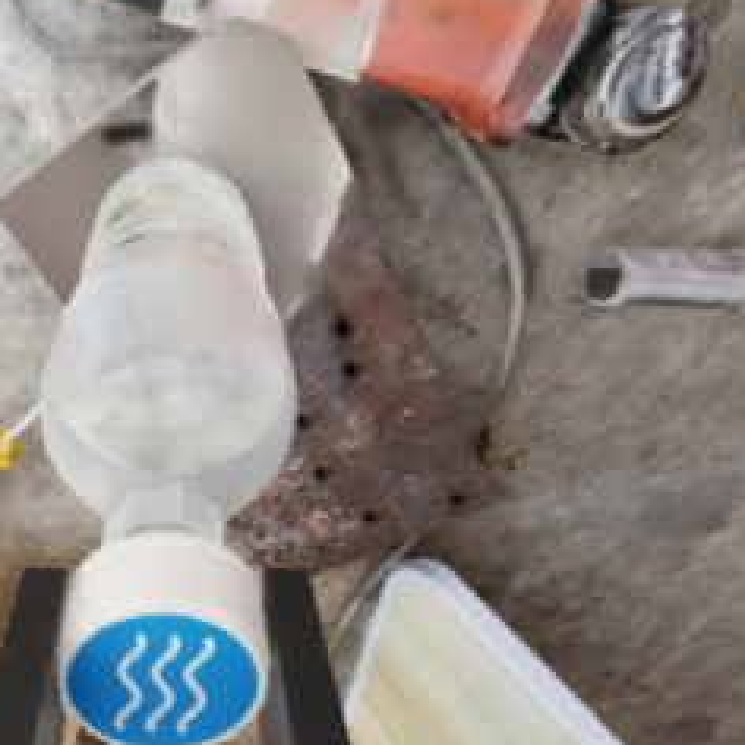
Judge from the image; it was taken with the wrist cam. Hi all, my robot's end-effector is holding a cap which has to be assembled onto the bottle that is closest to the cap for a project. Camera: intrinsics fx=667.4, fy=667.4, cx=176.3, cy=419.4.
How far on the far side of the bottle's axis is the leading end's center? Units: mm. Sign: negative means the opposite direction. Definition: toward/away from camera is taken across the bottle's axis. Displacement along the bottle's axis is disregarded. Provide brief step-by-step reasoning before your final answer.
Leading end at [164, 613], bottle at [163, 562]
Gap along the axis ≈ 27.6 mm
Pushed straight on, it lands at [166, 499]
Its miss has a component of 63.2 px to the near side
Scale that way ≈ 3.74 px/mm
Offset = 63.2 / 3.74 = 16.9 mm
Answer: -16.9
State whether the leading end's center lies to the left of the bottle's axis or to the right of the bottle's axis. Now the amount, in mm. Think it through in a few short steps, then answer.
Leading end at [164, 613], bottle at [163, 562]
Gap along the axis ≈ 27.6 mm
Pushed straight on, it lands at [166, 499]
Its miss has a component of 1.5 px right
Scale that way ≈ 5.04 px/mm
Offset = 1.5 / 5.04 = 0.3 mm
Answer: 0.3 mm right
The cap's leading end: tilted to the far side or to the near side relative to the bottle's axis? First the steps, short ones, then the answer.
If it were straight, the cap would be seen about 50° from end-on
It's seen about 43° from end-on
Its back end leans 50 - 43 = 7° to the near side, so its leading end points to the far side
Answer: far side
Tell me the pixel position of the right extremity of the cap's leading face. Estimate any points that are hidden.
[265, 615]
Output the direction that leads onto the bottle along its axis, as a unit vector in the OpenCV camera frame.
[0.00, -0.55, 0.83]
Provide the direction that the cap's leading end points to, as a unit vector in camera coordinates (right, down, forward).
[0.00, -0.46, 0.89]
